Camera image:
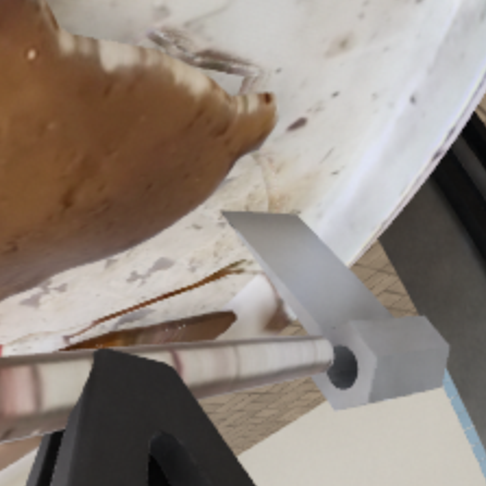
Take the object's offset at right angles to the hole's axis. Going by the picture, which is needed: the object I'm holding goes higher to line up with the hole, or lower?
lower

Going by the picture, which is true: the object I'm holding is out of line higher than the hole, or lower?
higher

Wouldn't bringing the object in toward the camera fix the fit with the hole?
Yes

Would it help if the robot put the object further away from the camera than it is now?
No

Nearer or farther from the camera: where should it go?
nearer

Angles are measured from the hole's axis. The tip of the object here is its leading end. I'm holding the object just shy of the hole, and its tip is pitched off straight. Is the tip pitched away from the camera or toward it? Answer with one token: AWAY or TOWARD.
AWAY
